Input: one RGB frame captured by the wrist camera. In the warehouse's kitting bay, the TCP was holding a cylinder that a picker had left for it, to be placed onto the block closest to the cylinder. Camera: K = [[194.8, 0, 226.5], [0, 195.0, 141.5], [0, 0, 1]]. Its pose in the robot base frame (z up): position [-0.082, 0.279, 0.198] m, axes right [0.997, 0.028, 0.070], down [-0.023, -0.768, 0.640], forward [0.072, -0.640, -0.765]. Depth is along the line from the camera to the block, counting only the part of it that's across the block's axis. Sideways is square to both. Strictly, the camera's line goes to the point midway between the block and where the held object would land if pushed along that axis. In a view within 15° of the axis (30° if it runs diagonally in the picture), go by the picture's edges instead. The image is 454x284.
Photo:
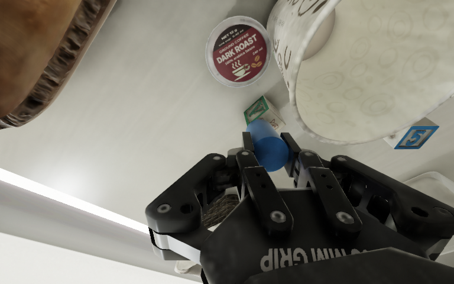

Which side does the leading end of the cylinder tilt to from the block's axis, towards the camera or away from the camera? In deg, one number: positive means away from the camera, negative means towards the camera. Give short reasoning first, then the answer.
If it were straight, the cylinder would be seen about 39° from end-on
It's seen about 18° from end-on
Its tail end leans 39 - 18 = 21° towards the camera, so its leading end points away from the camera
So: 21
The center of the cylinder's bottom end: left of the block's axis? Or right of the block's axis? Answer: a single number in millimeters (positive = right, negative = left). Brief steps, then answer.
Leading end at x=259, y=132, block at x=266, y=125
Gap along the axis ≈ 7.3 mm
Pushed straight on, it lands at x=257, y=128
Its miss has a component of 9.4 px left
Scale that way ≈ 0.95 px/mm
Offset = 9.4 / 0.95 = 9.9 mm
So: -9.9
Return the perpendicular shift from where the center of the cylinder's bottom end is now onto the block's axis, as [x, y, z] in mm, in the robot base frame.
[9.2, 3.5, 0.0]
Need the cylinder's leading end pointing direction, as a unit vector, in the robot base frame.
[0.10, -0.36, -0.93]
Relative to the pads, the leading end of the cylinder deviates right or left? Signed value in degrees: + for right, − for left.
1
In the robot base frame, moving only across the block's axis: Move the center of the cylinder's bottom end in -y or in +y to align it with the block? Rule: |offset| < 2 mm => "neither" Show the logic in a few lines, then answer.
Move right ≈ 9.9 mm, along [0.91, 0.40, 0.00]
Move away from the camera ≈ 0.5 mm, along [0.40, -0.91, 0.00]
y: 9.9 × 0.4 + 0.5 × -0.91 = 3.5 mm
So: +y
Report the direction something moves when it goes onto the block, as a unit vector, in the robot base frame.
[0.00, 0.00, -1.00]
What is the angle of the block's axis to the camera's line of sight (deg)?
38°
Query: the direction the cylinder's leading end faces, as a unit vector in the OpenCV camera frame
[0.02, -0.32, 0.95]
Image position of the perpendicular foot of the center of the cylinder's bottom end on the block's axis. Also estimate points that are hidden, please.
x=268, y=129
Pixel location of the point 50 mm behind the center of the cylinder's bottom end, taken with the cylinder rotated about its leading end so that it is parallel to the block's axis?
x=270, y=168
